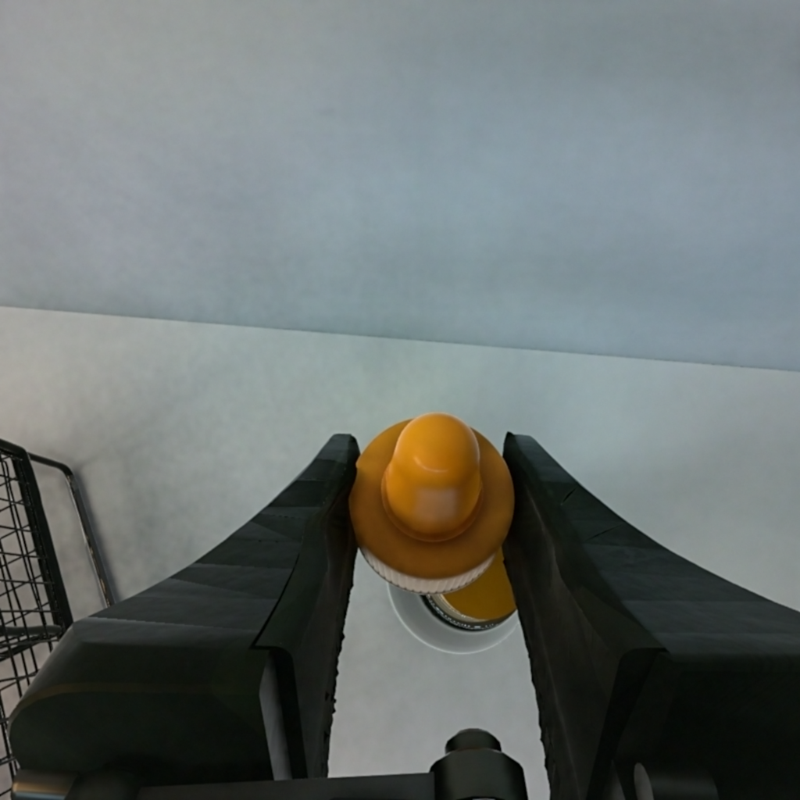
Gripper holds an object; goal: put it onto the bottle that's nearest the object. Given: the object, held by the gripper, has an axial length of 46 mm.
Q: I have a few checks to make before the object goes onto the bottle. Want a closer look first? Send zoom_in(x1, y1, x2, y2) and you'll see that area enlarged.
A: zoom_in(280, 430, 610, 760)
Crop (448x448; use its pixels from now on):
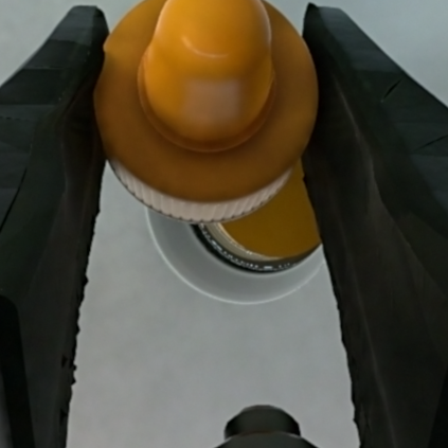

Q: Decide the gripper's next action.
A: Swing the object's back end 5° toward the bottom of the picture, pivoting on its leading end. Shift the object 15 mm right and 9 mm toward the bottom of the picture. Then guide it straight on.
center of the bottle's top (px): (275, 187)
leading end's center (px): (201, 116)
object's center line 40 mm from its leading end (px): (216, 38)
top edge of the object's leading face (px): (199, 19)
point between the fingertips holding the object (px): (201, 55)
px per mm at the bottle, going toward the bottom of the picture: 5.4
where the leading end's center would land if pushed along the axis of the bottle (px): (194, 137)
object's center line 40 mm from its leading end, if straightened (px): (215, 69)
